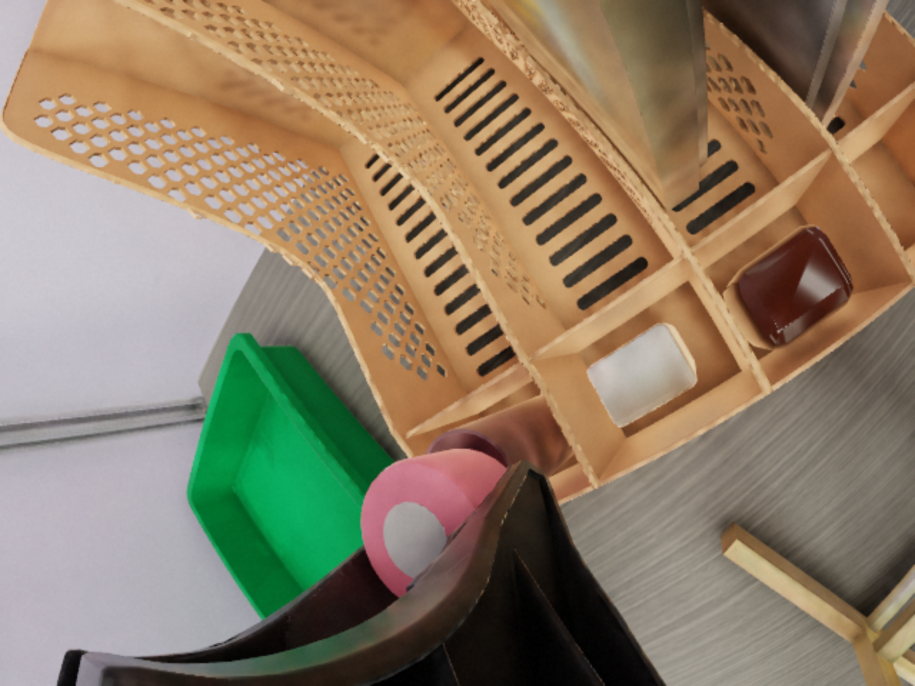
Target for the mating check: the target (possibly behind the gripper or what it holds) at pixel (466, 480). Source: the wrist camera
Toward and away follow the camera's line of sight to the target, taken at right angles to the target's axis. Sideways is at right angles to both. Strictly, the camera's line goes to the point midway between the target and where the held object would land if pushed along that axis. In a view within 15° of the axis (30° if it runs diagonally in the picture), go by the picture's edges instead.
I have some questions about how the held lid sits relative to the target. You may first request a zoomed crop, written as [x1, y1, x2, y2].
[370, 356, 700, 686]
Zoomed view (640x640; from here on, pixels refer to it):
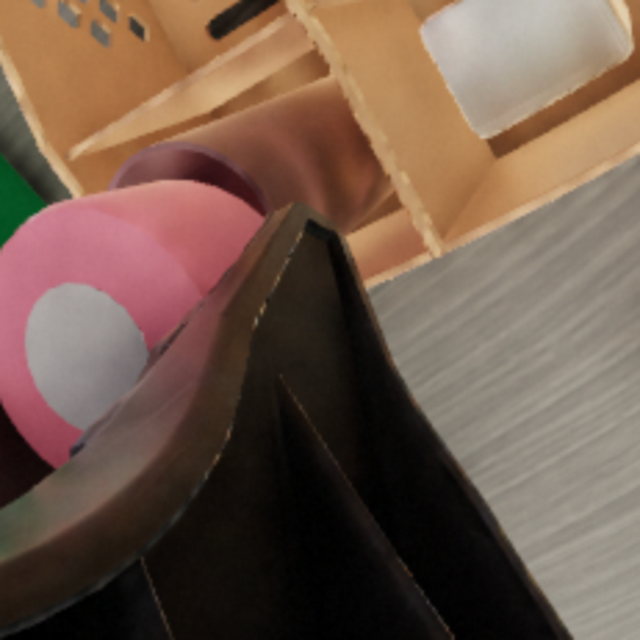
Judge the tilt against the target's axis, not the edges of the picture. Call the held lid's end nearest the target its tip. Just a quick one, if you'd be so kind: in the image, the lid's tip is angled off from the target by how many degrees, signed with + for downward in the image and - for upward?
+6.8°
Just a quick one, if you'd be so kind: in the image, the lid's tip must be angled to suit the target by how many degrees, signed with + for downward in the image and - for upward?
-6.8°
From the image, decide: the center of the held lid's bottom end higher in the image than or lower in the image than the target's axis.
Lower
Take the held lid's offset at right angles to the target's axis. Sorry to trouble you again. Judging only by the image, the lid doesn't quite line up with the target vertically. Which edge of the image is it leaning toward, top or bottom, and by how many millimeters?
Bottom, 11 mm
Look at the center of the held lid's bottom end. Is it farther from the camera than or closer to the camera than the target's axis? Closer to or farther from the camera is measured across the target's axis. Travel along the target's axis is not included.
Closer
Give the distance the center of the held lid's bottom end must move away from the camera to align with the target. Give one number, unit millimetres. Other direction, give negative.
14
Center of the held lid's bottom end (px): [185, 316]
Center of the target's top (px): [186, 241]
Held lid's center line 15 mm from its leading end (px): [129, 341]
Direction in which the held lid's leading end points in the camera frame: [0.55, 0.08, 0.83]
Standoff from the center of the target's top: 33 mm
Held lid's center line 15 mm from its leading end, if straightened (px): [133, 353]
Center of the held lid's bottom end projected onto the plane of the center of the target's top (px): [269, 253]
